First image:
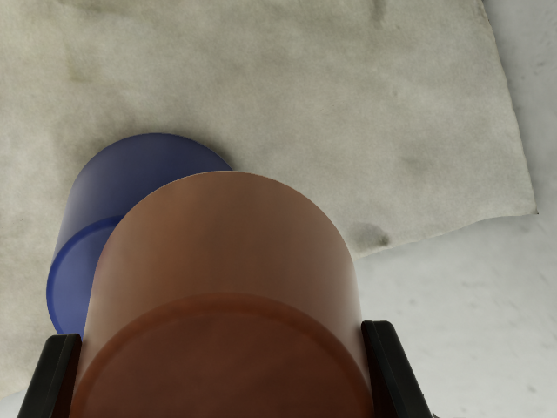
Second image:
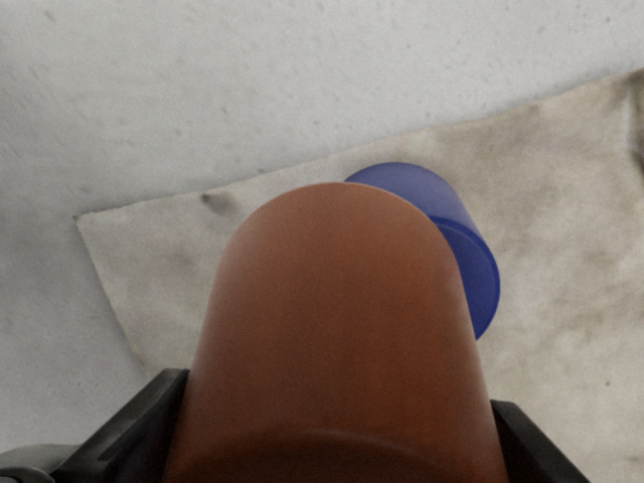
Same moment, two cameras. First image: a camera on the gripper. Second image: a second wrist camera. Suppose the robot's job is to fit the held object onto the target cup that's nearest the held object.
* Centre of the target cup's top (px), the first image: [134, 300]
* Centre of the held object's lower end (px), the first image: [227, 300]
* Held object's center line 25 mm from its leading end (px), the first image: [226, 329]
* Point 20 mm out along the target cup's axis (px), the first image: [124, 330]
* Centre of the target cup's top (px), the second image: [421, 295]
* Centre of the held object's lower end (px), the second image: [336, 299]
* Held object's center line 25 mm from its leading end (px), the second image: [335, 344]
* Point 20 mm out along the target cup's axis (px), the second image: [434, 321]
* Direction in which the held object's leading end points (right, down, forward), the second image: [0.04, -0.35, 0.94]
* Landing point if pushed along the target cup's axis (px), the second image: [336, 292]
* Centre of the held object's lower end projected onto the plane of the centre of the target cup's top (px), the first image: [227, 292]
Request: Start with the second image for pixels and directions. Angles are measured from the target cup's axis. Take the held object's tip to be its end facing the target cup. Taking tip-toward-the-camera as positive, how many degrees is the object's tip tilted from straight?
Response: 6 degrees
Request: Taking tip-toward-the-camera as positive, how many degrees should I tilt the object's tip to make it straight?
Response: -6 degrees
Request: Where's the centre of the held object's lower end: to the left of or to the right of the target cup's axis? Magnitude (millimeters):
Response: 27.1 mm left
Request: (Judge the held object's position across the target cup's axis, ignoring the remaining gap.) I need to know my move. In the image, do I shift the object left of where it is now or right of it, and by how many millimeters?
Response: Right of it, 27.1 mm
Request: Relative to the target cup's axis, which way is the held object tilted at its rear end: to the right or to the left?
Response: Left
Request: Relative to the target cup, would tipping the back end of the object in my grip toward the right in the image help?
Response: Yes
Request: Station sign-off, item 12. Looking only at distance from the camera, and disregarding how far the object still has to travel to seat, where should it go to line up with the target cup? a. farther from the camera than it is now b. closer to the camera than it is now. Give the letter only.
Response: a
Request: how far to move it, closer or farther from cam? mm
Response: farther, 7.8 mm
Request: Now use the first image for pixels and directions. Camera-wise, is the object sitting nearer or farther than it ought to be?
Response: nearer
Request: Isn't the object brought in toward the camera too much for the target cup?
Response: Yes
